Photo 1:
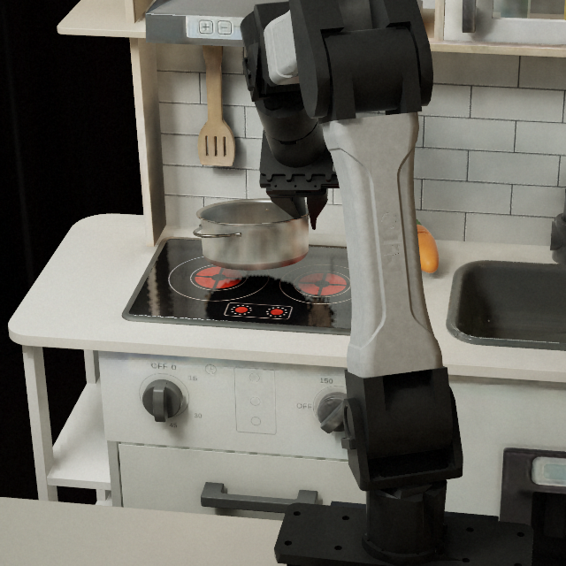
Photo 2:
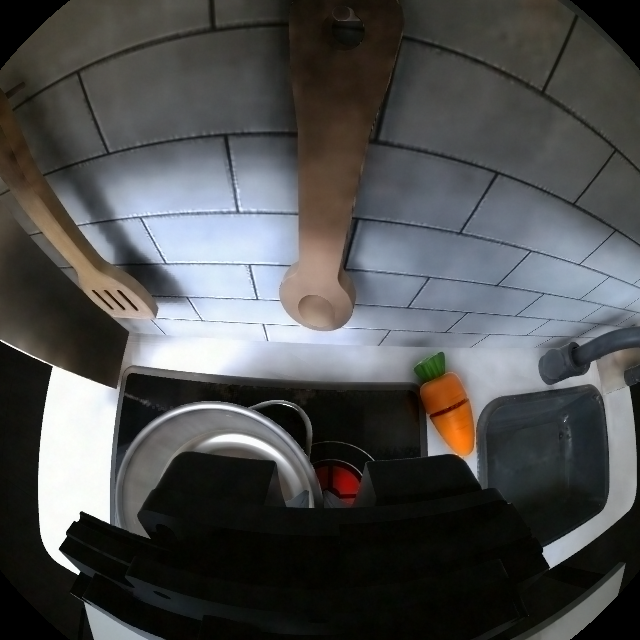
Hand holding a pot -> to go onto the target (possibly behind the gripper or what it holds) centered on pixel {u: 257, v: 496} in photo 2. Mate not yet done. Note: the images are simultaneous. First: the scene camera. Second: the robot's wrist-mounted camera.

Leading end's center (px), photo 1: (256, 259)
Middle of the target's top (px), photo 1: (269, 281)
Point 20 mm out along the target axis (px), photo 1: (269, 265)
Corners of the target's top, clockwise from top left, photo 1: (168, 237), (402, 251), (383, 331), (127, 314)
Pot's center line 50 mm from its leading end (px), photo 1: (254, 213)
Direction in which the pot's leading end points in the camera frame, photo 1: [0.03, 0.96, 0.27]
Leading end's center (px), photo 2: (232, 505)
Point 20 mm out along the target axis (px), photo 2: (253, 501)
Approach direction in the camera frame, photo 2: [-0.07, 0.43, 0.90]
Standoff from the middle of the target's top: 27.5 mm
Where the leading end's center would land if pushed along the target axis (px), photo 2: (240, 498)
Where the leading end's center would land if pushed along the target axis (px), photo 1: (256, 282)
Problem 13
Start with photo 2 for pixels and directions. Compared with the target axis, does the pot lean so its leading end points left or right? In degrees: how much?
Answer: Right, 3°
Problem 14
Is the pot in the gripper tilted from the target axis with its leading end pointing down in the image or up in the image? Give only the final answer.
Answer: Down
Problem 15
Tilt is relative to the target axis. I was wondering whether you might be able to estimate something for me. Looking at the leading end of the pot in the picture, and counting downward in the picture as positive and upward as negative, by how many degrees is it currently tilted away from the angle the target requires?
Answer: +12°
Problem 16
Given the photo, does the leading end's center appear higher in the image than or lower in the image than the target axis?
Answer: Lower
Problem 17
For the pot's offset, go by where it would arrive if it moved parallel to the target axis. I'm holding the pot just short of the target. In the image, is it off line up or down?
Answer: down
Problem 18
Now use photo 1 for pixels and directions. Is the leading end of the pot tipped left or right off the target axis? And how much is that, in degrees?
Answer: Right, 1°
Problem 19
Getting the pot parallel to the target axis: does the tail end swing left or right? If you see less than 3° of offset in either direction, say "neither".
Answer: neither
